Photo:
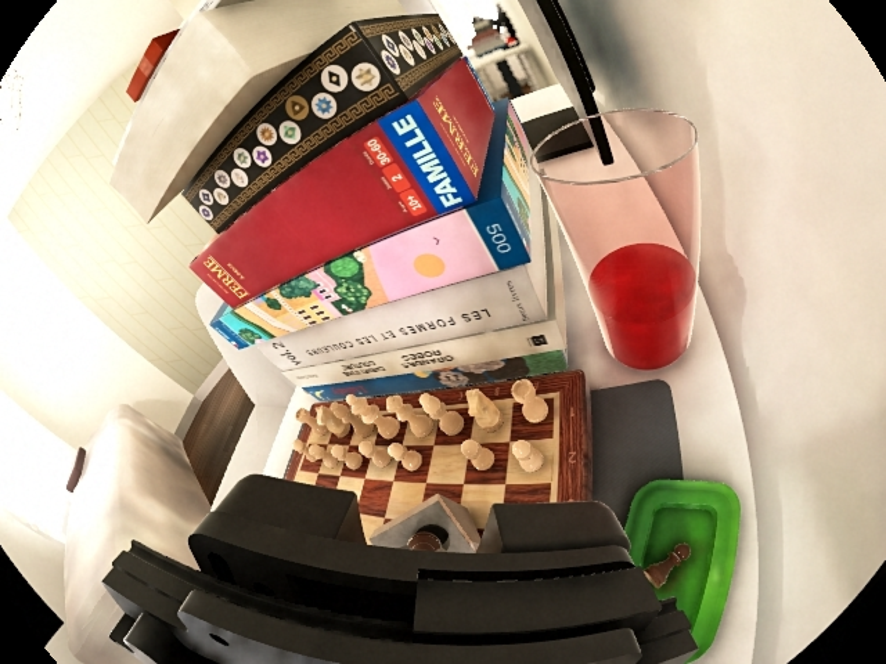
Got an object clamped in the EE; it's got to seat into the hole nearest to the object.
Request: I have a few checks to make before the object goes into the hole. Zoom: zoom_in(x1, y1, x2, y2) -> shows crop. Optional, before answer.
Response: zoom_in(360, 460, 500, 600)
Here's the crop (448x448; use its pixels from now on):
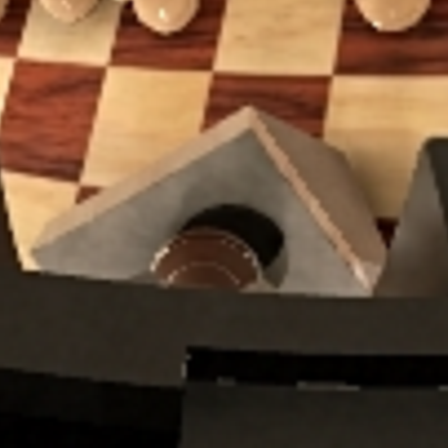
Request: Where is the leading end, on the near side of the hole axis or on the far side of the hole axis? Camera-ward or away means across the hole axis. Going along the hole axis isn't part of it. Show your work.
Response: Leading end at (206, 276), hole at (231, 257)
Gap along the axis ≈ 2.2 mm
Pushed straight in, it lands at (206, 272)
Its miss has a component of 16.3 px to the far side
Scale that way ≈ 5.54 px/mm
Offset = 16.3 / 5.54 = 2.9 mm
=> far side
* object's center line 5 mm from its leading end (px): (205, 285)
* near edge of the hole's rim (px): (234, 204)
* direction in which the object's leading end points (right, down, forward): [-0.02, 0.29, 0.96]
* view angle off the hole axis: 18°
